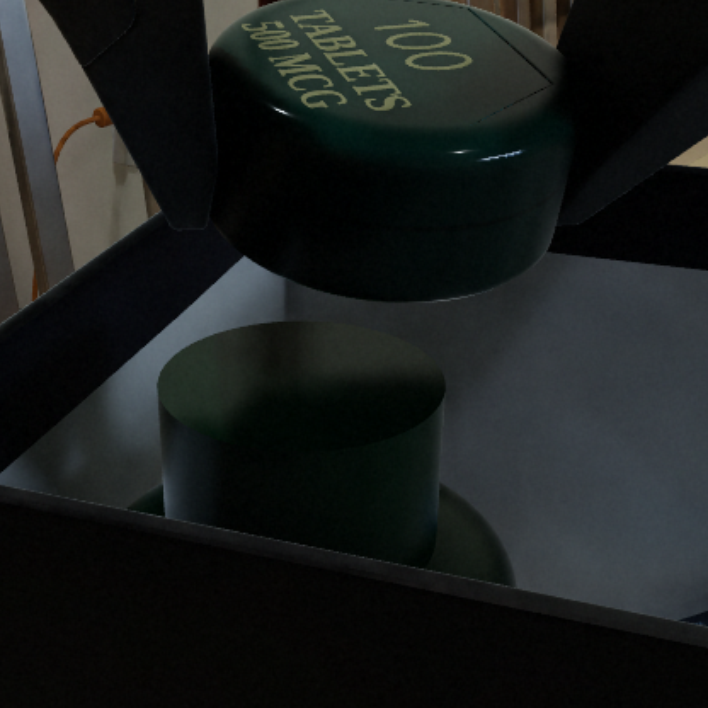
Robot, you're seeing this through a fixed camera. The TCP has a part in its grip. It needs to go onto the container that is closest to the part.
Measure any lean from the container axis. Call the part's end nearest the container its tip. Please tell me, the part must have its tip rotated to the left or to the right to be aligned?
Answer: To the right.
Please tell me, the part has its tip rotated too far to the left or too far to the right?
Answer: Too far to the left.
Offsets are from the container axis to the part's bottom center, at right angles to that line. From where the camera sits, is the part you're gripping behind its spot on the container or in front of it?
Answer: Behind
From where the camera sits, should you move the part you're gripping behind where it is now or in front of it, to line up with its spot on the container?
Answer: In front
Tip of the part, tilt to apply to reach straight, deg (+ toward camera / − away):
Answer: 10°
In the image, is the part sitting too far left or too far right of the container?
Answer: Right
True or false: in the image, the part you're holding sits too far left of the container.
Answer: False
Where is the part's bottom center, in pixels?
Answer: [379, 207]
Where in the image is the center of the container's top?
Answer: [301, 380]
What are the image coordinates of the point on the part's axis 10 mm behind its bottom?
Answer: [389, 126]
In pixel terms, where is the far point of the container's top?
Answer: [305, 320]
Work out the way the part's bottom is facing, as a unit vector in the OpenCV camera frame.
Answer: [-0.08, 0.75, 0.65]
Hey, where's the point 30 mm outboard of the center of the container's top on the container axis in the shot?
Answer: [301, 101]
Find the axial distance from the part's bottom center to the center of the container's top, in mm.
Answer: 13.6 mm
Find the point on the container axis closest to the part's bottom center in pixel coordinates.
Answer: [301, 261]
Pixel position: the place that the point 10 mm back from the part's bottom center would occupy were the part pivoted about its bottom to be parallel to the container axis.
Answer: [382, 119]
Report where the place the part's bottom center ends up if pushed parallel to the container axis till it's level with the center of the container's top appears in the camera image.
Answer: [375, 317]
